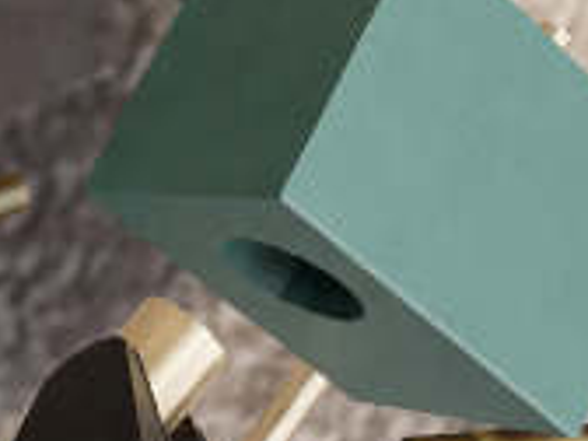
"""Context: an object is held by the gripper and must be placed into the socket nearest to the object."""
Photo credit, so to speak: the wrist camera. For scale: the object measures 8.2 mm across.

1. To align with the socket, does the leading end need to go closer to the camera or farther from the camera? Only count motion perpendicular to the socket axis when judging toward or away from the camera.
Farther
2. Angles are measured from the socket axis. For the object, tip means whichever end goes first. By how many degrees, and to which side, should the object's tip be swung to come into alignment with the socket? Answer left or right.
12 degrees, left
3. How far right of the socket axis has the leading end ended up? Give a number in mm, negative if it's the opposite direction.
-5.9
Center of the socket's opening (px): (291, 279)
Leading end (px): (186, 331)
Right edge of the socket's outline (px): (364, 317)
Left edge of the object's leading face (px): (146, 298)
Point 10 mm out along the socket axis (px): (242, 378)
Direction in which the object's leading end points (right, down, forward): [0.65, -0.69, 0.30]
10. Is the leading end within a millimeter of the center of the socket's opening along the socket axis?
No
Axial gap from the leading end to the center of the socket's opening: 11.2 mm
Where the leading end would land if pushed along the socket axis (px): (246, 215)
